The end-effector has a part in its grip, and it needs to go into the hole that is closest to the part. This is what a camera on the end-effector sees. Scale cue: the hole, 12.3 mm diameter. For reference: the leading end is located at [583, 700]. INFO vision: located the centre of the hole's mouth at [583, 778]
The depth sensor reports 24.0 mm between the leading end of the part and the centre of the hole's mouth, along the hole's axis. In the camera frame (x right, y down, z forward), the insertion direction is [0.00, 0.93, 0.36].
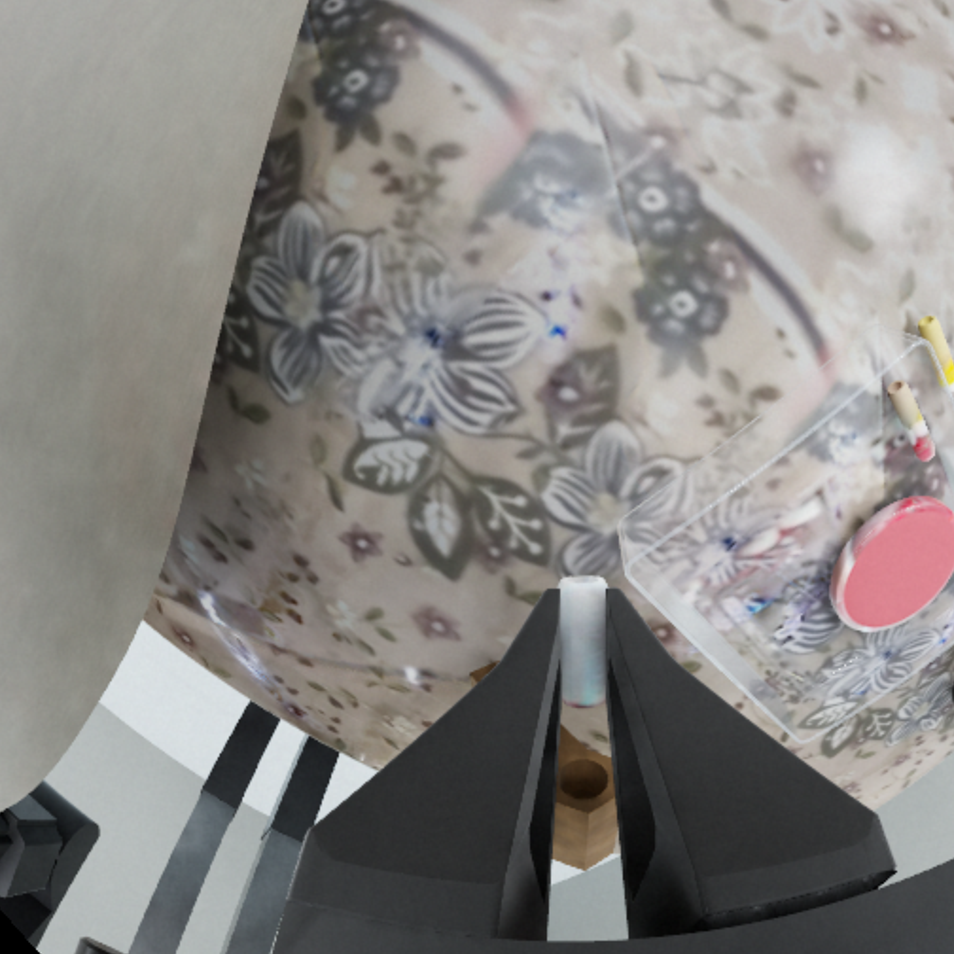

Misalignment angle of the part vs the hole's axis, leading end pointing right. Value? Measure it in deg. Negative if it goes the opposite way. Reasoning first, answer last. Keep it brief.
Leading end at [583, 700]
20 mm back along its center line: [582, 616]
If it were straight, that would be at [585, 637]
The difference has a component of 3.2 px left
At about 4.83 px/mm, that's 3.2 / 4.83 = 0.7 mm
Its tail end leans asin(0.7 / 20) = 2° that way, so its leading end points right
=> 2
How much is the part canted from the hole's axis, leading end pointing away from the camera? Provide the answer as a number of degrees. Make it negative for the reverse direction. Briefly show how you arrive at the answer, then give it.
If it were straight, the part would be seen about 40° from end-on
It's seen about 66° from end-on
Its tail end leans 66 - 40 = 26° farther from the camera, so its leading end points closer to the camera
=> -26
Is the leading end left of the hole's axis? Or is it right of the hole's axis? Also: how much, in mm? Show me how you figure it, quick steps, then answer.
Leading end at [583, 700], hole at [583, 778]
Gap along the axis ≈ 24.0 mm
Pushed straight in, it lands at [581, 756]
Its miss has a component of 1.9 px left
Scale that way ≈ 4.02 px/mm
Offset = 1.9 / 4.02 = 0.5 mm
=> left, 0.5 mm
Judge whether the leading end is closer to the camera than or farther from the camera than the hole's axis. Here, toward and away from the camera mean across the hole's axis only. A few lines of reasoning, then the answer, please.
Leading end at [583, 700], hole at [583, 778]
Gap along the axis ≈ 24.0 mm
Pushed straight in, it lands at [581, 756]
Its miss has a component of 22.0 px farther from the camera
Scale that way ≈ 3.18 px/mm
Offset = 22.0 / 3.18 = 6.9 mm
=> farther
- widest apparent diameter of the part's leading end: 48 px
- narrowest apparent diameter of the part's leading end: 19 px
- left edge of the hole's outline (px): [557, 777]
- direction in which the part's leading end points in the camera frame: [0.01, 1.00, -0.09]
